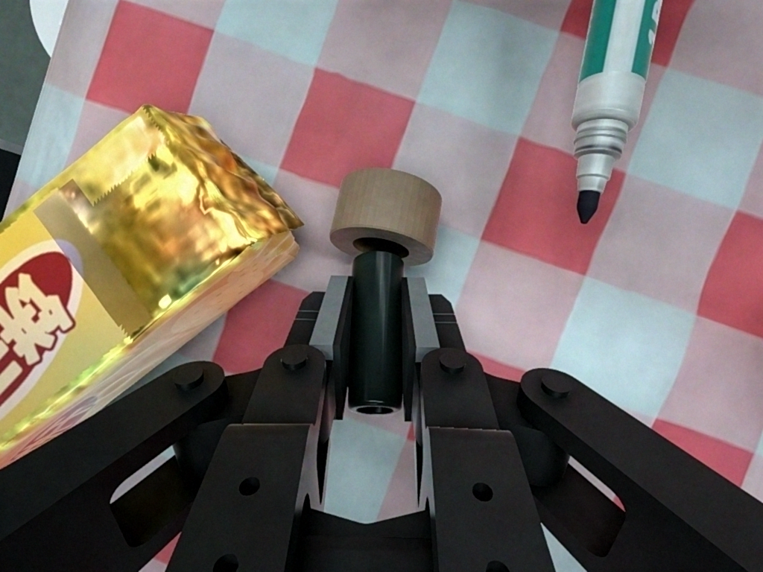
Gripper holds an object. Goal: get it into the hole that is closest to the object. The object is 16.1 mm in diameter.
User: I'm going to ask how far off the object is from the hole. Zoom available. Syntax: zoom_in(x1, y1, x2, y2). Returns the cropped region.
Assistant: zoom_in(220, 150, 530, 460)
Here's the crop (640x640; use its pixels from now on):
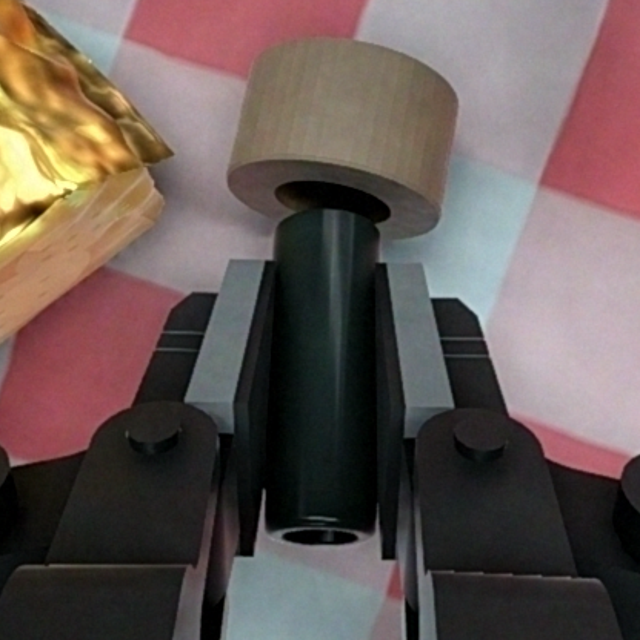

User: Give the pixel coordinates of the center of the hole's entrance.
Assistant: (332, 204)

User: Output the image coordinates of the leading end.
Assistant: (326, 236)

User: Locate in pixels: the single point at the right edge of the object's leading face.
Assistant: (380, 240)

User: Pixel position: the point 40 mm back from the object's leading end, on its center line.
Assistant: (320, 507)

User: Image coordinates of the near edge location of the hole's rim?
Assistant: (336, 183)

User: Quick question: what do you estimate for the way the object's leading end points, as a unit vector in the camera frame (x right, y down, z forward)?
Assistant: [0.02, -0.88, 0.48]

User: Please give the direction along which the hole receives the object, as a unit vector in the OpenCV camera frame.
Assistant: [0.18, -0.95, 0.24]

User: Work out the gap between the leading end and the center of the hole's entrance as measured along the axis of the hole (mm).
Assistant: 5 mm

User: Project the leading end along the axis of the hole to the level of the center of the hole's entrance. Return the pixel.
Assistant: (333, 204)

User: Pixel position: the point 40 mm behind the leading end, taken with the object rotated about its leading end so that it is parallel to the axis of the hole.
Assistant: (274, 509)

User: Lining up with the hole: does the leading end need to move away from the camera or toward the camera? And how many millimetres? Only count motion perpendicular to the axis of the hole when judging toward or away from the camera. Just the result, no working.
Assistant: 0 mm

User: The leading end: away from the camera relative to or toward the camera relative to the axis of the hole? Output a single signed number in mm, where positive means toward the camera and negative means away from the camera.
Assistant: 0

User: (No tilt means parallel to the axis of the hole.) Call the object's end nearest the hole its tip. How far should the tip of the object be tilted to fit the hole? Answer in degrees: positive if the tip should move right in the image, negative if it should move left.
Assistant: +8°

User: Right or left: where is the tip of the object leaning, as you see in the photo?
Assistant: left

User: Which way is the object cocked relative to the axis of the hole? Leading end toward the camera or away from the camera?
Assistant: away

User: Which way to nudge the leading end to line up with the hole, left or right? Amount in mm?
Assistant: 0 mm
